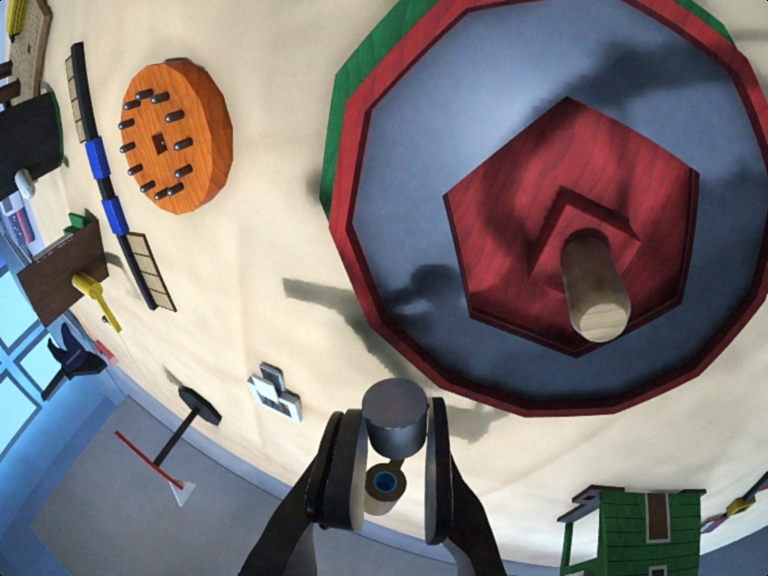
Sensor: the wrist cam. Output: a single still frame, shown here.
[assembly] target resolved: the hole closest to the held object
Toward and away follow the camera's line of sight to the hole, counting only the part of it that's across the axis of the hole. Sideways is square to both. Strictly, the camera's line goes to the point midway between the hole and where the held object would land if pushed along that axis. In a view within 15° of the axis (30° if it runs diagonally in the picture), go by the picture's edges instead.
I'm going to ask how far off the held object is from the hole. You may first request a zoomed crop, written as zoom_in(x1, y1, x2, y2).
zoom_in(340, 410, 450, 520)
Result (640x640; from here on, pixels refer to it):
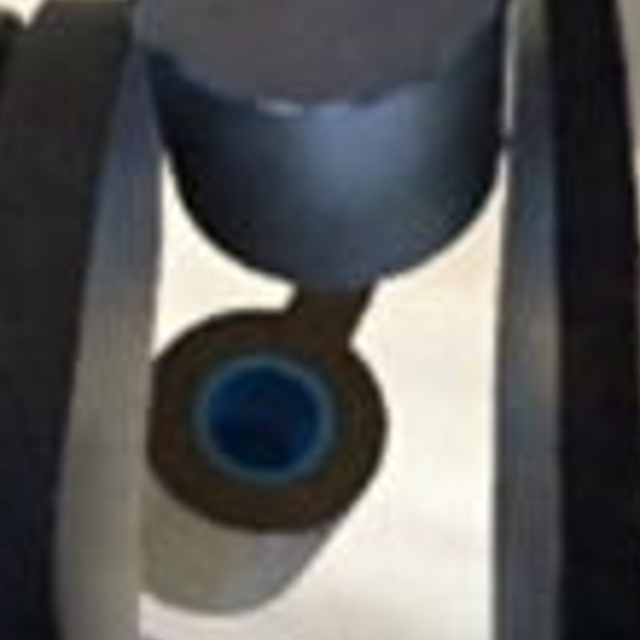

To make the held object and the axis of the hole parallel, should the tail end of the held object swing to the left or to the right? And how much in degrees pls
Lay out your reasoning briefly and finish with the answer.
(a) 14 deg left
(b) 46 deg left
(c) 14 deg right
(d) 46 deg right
Leading end at [349, 276]
30 mm back along its center line: [324, 30]
If it were straight, that would be at [445, 81]
The difference has a component of 132.2 px to the left
At about 18.3 px/mm, that's 132.2 / 18.3 = 7.2 mm
Its tail end leans asin(7.2 / 30) = 14° that way, so its leading end points to the right
So: c

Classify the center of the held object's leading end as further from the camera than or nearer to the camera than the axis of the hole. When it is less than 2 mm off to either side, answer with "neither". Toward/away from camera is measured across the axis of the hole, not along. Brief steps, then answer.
Leading end at [349, 276], hole at [264, 418]
Gap along the axis ≈ 39.4 mm
Pushed straight in, it lands at [268, 435]
Its miss has a component of 13.1 px nearer to the camera
Scale that way ≈ 10.84 px/mm
Offset = 13.1 / 10.84 = 1.2 mm
So: neither
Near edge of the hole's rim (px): [239, 465]
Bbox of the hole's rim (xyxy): [207, 367, 320, 471]
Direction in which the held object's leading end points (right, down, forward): [0.08, 0.83, 0.54]
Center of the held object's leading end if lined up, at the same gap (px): [344, 256]
